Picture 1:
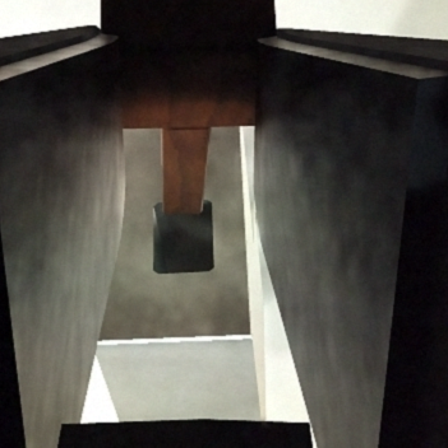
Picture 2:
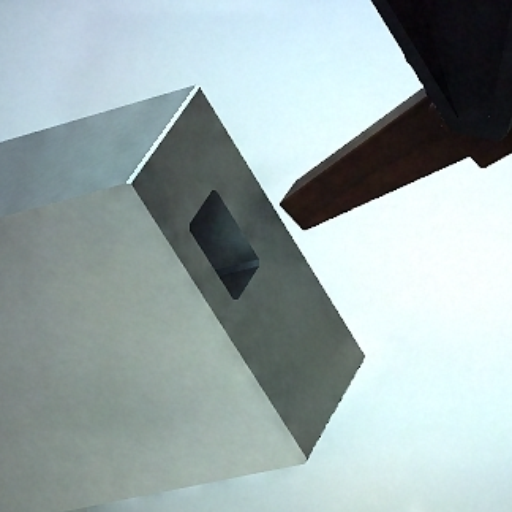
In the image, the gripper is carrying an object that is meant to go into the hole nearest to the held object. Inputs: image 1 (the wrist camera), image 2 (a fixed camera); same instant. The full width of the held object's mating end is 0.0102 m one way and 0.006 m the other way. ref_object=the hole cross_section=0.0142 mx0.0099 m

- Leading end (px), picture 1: (181, 198)
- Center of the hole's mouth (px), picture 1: (183, 236)
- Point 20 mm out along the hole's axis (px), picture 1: (170, 165)
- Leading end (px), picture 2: (298, 206)
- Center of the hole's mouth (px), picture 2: (224, 245)
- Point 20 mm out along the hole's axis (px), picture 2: (334, 217)
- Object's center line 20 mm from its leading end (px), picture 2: (385, 156)
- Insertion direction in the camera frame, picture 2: [-0.83, 0.19, 0.53]
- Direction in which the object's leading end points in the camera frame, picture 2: [-0.64, 0.33, 0.70]
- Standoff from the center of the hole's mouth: 17 mm
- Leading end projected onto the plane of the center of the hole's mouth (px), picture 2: (208, 230)
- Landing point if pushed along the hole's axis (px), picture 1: (192, 255)
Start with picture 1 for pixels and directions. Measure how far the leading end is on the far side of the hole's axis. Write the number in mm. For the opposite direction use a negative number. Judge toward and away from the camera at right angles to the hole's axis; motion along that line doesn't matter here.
-4
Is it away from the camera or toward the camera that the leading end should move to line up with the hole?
Away
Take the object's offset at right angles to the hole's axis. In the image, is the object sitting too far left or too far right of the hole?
Right
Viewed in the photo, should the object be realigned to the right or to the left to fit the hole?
Left
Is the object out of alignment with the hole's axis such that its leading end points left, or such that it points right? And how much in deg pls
Left, 4 degrees
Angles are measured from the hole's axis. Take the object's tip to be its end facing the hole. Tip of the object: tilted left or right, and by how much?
Left by 4°
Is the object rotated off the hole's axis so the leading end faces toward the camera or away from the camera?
Away
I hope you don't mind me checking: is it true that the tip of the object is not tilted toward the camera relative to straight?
Yes
